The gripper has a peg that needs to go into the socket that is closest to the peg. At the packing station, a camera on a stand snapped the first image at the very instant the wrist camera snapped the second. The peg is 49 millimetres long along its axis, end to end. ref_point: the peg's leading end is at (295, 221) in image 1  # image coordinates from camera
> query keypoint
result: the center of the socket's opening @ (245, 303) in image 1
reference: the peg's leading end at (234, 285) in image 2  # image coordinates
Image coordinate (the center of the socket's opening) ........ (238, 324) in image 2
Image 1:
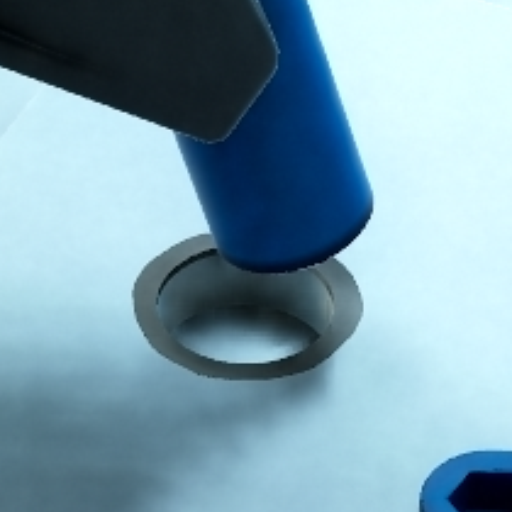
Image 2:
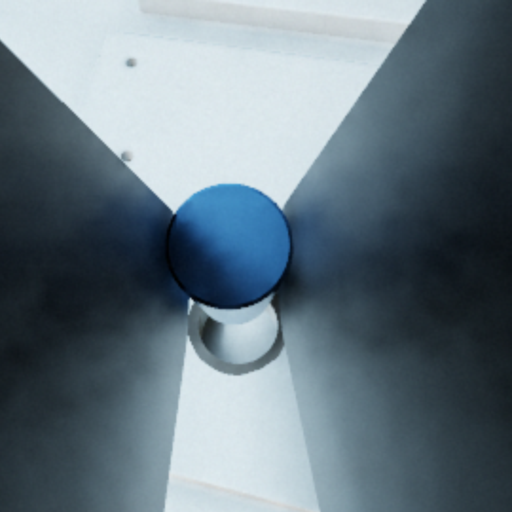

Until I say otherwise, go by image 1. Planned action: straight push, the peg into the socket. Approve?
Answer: No. Swing the peg's rear end 17° right, pivoting on its leading end. Shift the peg 4.6 mm left. Then slide it straight in.
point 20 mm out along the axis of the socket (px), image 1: (248, 144)
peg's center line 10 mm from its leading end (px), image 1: (266, 141)
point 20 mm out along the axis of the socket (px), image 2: (234, 289)
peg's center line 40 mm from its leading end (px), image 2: (230, 256)
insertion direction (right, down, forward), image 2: [0.09, 0.40, 0.91]
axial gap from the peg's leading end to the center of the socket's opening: 10.9 mm
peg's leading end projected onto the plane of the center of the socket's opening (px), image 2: (236, 305)
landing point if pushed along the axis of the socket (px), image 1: (293, 306)
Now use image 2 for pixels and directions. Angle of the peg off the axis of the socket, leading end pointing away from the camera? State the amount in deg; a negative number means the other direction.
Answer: 17
